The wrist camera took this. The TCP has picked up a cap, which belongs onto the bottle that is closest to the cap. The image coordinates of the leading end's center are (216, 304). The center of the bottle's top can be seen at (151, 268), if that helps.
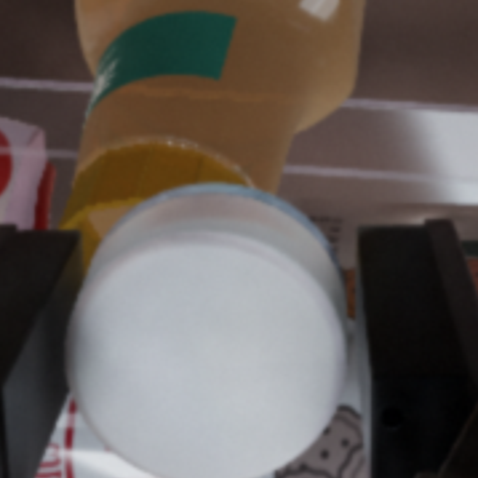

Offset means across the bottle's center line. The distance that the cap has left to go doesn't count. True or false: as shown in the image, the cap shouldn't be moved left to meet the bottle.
False

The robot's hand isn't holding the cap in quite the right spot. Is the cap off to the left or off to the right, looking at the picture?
It's off to the right.

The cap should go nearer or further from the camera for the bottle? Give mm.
Further, 12.1 mm.

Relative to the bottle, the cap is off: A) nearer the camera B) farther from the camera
A

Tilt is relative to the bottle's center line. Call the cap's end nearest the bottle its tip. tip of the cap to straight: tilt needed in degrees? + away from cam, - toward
-25°

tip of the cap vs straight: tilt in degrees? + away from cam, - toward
+25°

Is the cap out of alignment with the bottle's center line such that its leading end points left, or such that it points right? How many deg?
0 degrees

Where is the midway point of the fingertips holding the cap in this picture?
(223, 274)

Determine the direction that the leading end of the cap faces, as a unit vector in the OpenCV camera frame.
[-0.02, -0.23, 0.97]

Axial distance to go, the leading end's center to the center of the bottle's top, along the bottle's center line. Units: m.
0.0133 m

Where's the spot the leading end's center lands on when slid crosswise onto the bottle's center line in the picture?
(133, 335)
